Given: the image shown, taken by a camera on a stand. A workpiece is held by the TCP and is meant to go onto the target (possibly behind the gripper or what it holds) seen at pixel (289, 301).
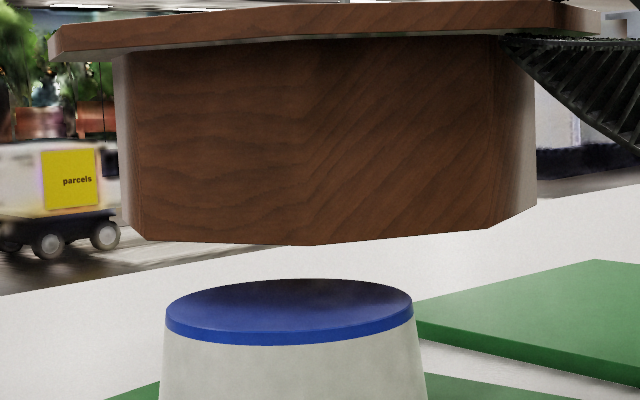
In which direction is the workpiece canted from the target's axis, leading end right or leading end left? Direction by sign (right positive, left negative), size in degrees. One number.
0.6

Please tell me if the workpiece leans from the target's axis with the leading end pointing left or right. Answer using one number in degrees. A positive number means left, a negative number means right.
-0.6

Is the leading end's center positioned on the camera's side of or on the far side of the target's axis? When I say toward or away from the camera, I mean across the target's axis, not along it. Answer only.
far side

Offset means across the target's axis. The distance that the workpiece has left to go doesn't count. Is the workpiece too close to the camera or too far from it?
Too far

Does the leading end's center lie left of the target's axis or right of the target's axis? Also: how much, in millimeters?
right, 10.3 mm

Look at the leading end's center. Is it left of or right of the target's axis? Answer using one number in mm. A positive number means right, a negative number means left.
10.3

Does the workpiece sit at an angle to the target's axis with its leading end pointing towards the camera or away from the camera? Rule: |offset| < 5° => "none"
none

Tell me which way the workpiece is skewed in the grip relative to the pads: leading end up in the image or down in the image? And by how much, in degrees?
down, 88.2°
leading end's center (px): (326, 212)
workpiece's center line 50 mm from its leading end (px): (317, 25)
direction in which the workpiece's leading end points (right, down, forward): [0.05, 0.99, 0.11]
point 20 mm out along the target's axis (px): (286, 219)
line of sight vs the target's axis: 77.8°
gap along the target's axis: 17.3 mm
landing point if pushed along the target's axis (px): (328, 275)
